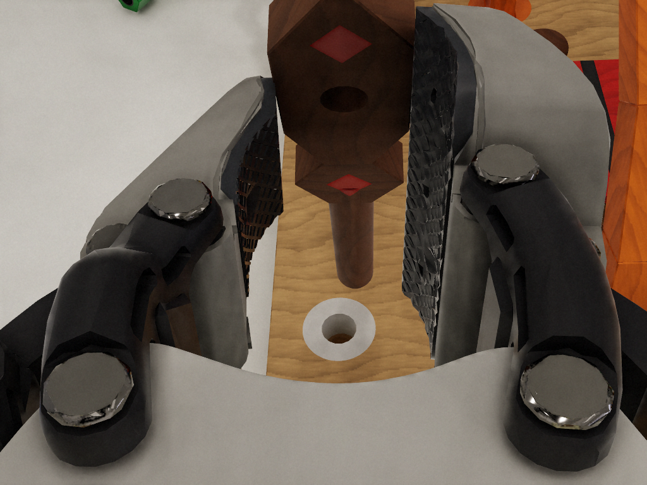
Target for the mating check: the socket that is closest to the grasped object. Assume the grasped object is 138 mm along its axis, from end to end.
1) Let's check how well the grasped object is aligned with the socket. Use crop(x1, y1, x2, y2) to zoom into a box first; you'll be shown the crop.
crop(240, 160, 480, 400)
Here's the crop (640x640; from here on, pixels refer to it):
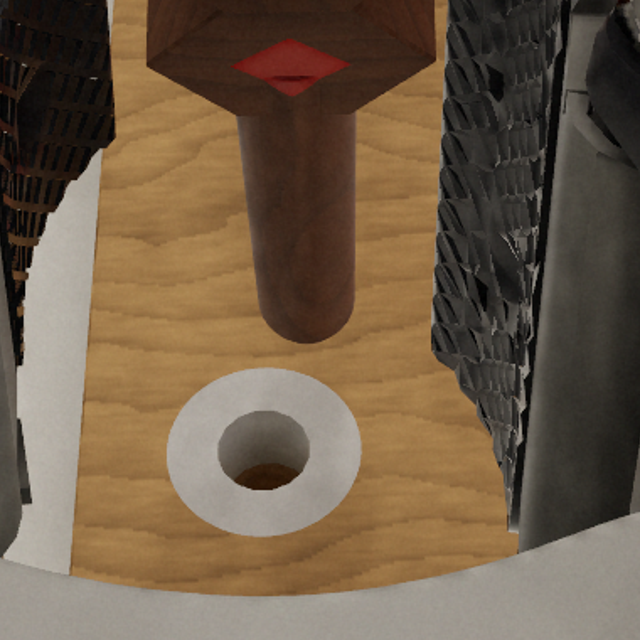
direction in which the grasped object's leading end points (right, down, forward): [0.06, 0.37, 0.93]
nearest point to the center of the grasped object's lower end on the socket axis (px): (252, 346)
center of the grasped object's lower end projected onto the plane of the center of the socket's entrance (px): (314, 413)
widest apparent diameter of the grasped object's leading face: 82 px
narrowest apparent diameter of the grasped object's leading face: 77 px
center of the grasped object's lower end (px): (307, 309)
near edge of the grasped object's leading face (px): (310, 347)

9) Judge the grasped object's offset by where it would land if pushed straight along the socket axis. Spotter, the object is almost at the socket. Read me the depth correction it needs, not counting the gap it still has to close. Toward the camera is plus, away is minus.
+4.6 mm

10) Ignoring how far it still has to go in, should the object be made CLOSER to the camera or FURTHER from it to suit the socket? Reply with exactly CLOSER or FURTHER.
CLOSER
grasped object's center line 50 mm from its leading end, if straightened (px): (286, 14)
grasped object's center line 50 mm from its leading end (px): (297, 130)

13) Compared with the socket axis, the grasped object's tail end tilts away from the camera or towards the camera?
towards

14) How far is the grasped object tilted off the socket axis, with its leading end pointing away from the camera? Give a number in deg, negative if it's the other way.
+15
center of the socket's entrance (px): (263, 450)
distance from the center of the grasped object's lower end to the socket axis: 8.1 mm
